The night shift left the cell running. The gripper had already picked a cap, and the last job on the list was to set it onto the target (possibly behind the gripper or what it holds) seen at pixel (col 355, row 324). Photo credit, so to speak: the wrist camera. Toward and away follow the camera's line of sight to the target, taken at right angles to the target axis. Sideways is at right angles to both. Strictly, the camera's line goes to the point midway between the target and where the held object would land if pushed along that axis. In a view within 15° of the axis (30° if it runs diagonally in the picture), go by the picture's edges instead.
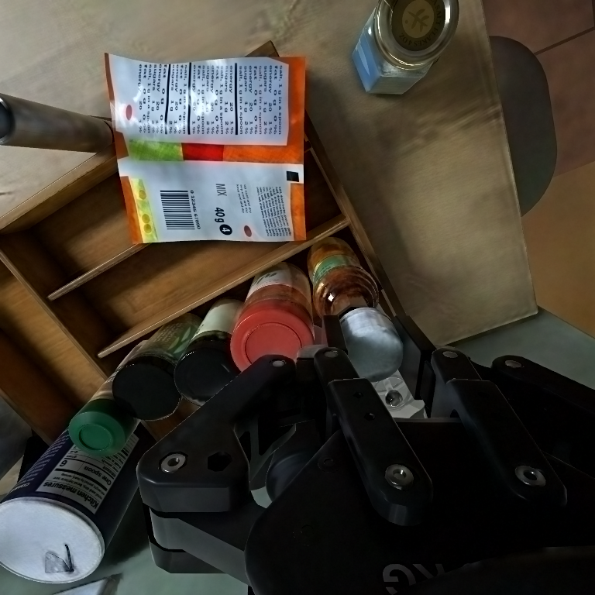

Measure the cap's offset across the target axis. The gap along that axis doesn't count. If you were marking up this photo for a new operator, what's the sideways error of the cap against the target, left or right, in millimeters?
Right, 1.7 mm
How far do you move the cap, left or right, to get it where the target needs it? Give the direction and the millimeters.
1.7 mm left
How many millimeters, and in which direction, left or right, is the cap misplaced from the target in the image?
1.7 mm, right
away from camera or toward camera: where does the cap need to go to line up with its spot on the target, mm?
away from camera, 4.6 mm
